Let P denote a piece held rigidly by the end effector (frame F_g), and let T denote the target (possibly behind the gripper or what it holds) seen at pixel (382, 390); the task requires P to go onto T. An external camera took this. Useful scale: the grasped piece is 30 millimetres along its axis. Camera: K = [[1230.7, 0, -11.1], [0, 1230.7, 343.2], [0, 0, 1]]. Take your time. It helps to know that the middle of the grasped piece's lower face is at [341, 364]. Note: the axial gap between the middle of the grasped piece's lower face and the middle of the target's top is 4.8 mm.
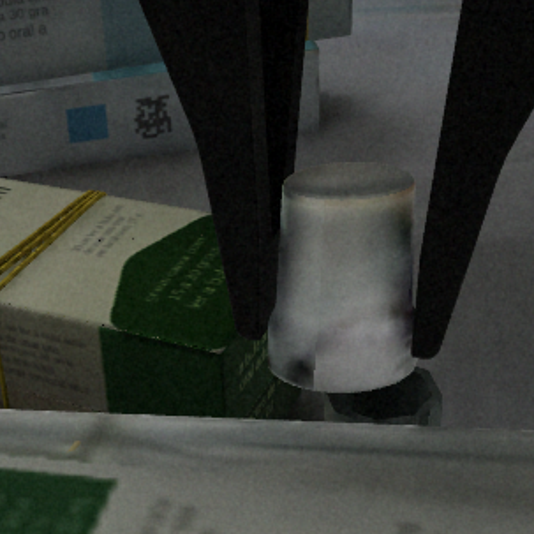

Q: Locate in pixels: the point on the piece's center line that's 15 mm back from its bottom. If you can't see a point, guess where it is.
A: [344, 273]

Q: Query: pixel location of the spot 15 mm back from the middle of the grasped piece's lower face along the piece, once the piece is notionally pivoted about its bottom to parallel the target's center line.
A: [342, 281]

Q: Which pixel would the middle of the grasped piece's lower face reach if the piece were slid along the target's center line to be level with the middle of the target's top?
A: [340, 389]

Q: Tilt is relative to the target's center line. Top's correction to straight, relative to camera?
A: 10° toward the camera.

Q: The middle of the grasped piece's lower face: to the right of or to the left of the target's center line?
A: Left

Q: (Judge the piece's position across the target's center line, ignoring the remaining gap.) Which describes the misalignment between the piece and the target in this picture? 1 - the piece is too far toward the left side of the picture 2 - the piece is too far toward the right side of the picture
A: 1
